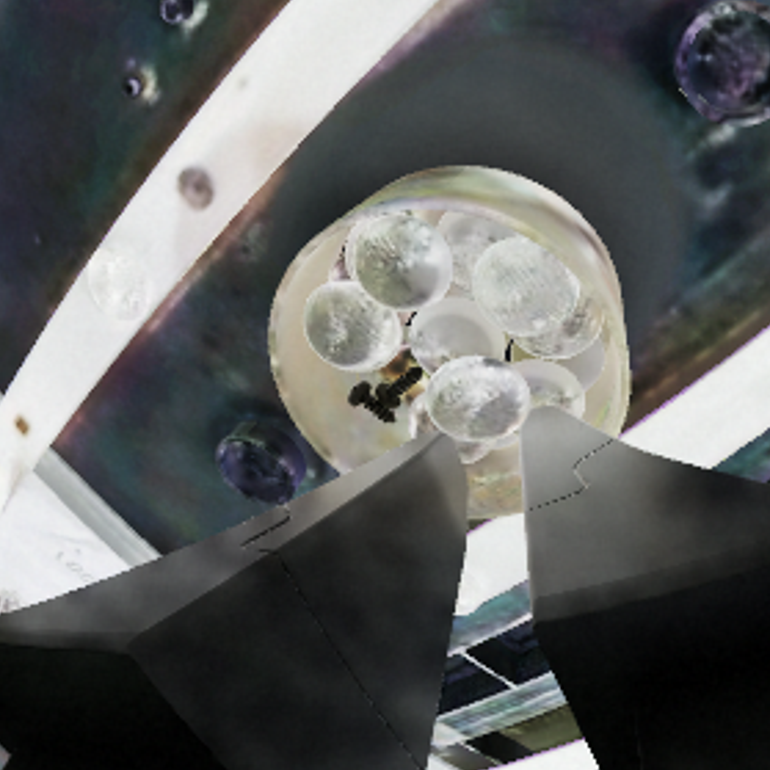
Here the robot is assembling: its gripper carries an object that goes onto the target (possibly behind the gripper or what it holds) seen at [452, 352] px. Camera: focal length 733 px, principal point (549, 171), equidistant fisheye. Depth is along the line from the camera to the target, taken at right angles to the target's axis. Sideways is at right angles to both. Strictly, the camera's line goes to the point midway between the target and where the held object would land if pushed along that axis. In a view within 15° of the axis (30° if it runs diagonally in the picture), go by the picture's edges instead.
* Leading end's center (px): (477, 396)
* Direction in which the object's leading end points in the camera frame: [-0.07, -0.37, 0.93]
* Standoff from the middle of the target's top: 6.9 mm
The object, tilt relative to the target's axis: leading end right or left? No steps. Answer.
Left
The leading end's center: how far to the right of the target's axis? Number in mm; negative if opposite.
+5.9
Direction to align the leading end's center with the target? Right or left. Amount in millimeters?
Left, 5.9 mm
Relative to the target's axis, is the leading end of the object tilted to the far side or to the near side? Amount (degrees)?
Near side, 3°
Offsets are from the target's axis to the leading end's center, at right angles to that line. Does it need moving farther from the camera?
No.
